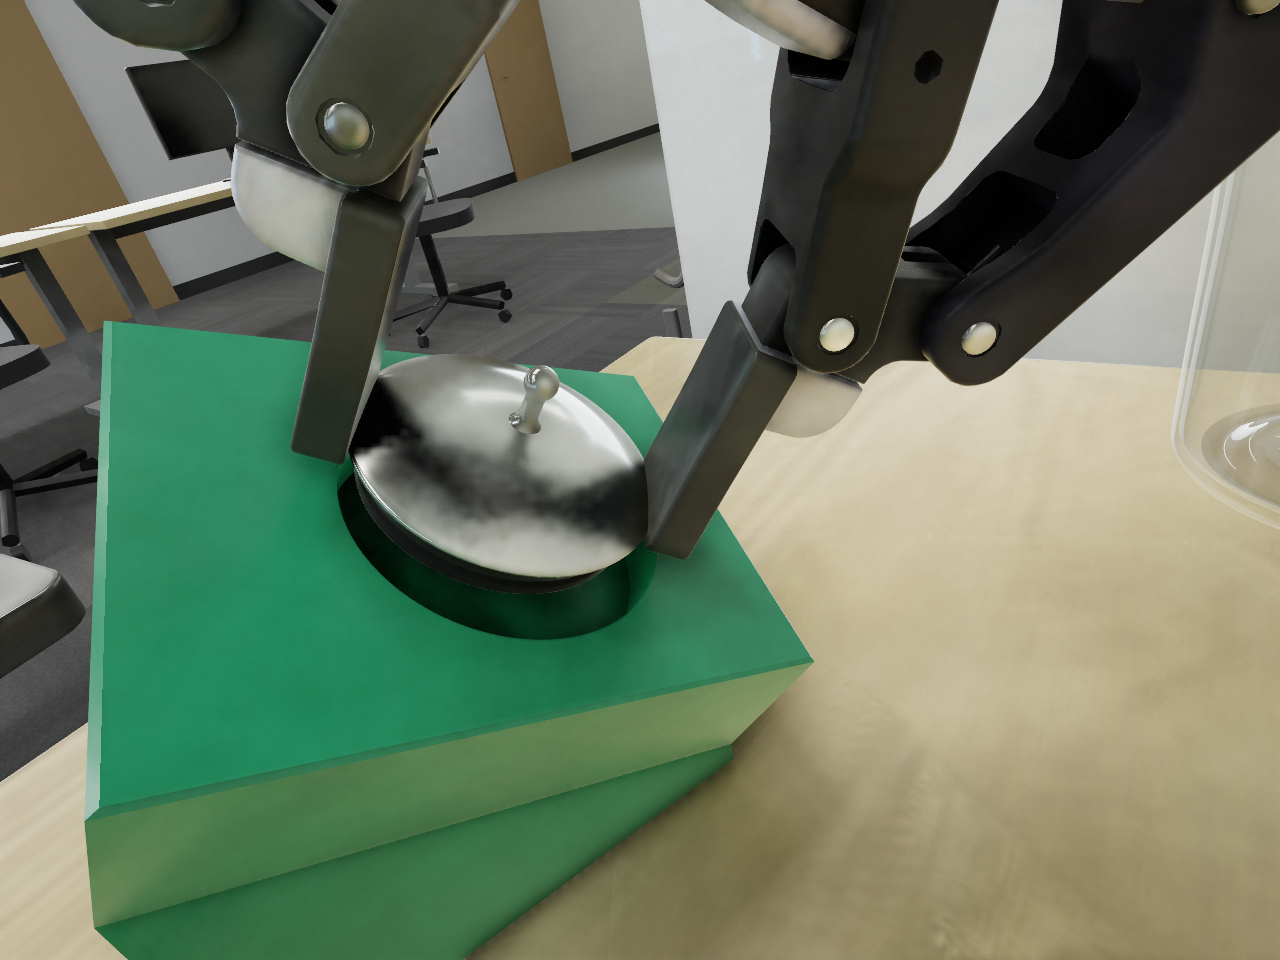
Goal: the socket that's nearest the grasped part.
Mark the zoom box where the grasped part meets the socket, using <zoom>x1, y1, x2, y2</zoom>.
<zoom>120, 120, 720, 720</zoom>
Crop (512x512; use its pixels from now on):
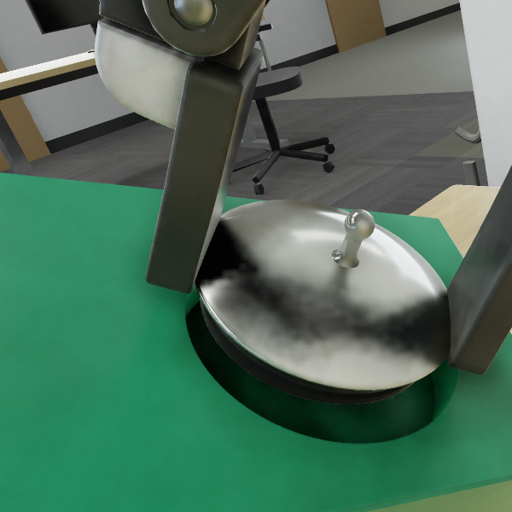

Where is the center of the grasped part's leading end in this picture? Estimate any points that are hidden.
x=323, y=311

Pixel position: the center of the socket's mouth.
x=333, y=325

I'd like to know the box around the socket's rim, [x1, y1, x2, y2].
[186, 235, 458, 442]

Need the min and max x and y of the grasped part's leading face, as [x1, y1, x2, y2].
[199, 236, 430, 405]

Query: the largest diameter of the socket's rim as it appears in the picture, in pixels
284

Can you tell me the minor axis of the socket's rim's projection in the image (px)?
191

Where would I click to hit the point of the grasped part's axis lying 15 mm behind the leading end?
x=347, y=253

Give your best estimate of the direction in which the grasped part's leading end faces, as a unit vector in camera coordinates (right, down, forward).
[-0.41, 0.70, 0.58]

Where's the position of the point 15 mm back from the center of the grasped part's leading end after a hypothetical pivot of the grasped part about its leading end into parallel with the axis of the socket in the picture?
x=348, y=254

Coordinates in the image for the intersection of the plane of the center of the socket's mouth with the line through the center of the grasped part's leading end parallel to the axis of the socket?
x=322, y=313

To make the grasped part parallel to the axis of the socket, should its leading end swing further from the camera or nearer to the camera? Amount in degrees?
0 degrees

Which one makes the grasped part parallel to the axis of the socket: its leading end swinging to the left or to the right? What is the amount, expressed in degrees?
1 degree left

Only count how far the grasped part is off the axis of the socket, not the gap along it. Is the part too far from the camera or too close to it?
Too far from the camera, by 2.0 mm.
